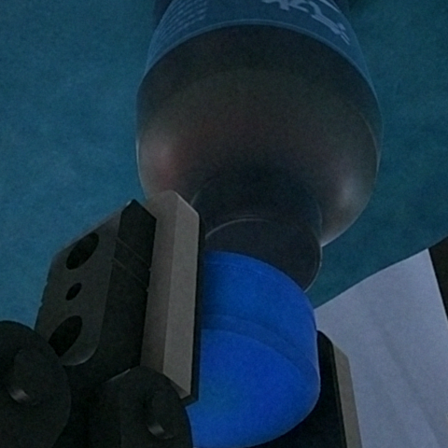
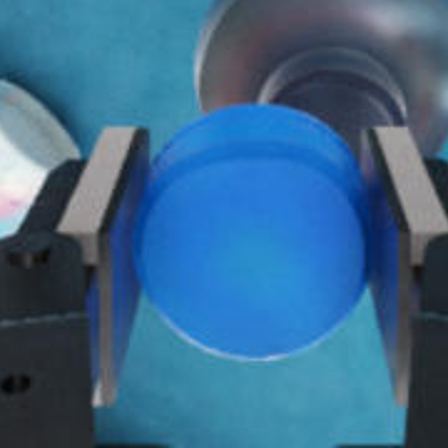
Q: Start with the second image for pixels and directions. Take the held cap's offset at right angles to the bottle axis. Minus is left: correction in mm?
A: 13 mm

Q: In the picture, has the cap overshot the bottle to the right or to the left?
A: It has overshot to the left.

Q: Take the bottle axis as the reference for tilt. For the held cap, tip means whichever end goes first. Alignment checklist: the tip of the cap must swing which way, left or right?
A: right

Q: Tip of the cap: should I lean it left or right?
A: Right.

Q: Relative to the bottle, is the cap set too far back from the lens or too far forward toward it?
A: Too far forward toward the lens, 1 mm.

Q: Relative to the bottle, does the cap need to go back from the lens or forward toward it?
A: Back from the lens, 1 mm.

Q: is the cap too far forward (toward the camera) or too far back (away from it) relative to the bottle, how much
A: too far forward, 1 mm
